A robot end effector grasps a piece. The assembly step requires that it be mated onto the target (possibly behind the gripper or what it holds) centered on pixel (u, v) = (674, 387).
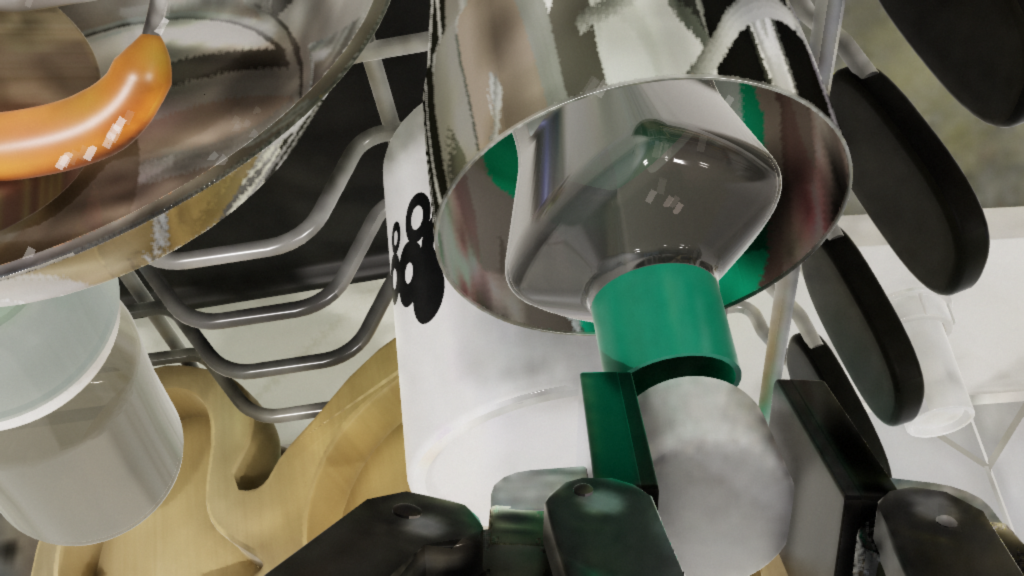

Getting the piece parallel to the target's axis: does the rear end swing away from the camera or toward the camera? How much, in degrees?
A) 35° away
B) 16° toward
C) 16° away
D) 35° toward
A
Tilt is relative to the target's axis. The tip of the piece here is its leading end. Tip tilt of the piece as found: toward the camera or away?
As found, the tip is tilted 35° away from the camera.
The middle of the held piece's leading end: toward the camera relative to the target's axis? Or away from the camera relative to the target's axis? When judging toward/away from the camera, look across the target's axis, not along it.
away
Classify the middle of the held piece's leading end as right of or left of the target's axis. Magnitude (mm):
right, 0.3 mm
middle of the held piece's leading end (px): (689, 447)
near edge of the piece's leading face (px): (671, 378)
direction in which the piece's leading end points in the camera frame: [-0.02, -0.38, 0.93]
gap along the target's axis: 9.1 mm
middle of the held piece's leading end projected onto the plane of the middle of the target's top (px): (677, 392)
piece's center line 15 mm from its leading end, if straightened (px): (710, 544)
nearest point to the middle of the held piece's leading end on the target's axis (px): (686, 443)
